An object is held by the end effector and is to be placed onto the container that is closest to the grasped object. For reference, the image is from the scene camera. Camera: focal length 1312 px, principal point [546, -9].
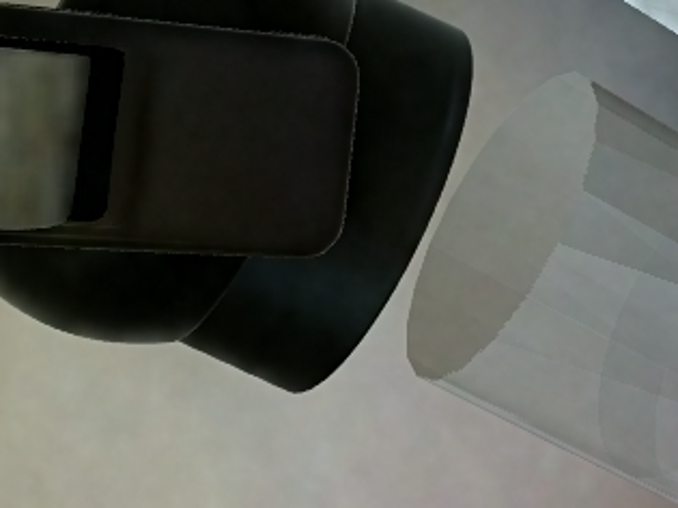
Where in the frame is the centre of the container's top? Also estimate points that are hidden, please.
[496, 219]
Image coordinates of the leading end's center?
[373, 203]
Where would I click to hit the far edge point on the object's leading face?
[334, 179]
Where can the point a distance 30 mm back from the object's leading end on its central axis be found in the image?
[145, 99]
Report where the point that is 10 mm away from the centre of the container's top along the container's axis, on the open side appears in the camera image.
[429, 182]
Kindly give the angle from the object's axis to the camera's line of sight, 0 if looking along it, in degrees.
74°
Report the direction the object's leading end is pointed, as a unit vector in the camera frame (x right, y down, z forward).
[0.84, 0.45, 0.31]
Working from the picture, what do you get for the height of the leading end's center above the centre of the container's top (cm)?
1.4 cm
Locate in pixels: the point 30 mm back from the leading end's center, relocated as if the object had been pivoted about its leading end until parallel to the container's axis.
[152, 85]
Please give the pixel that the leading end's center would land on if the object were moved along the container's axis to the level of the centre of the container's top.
[469, 254]
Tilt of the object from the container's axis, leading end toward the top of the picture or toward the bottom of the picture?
up
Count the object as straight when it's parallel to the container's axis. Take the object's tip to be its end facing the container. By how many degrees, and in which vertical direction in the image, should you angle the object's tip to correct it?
3° down
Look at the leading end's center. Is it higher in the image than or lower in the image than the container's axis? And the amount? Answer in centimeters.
lower, 0.5 cm
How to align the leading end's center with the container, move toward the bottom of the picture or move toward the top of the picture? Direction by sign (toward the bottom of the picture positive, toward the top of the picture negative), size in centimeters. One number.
-0.5
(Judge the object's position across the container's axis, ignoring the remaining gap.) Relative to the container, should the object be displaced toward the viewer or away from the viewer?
Toward the viewer
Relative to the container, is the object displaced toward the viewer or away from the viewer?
Away from the viewer
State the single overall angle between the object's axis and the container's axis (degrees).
4°
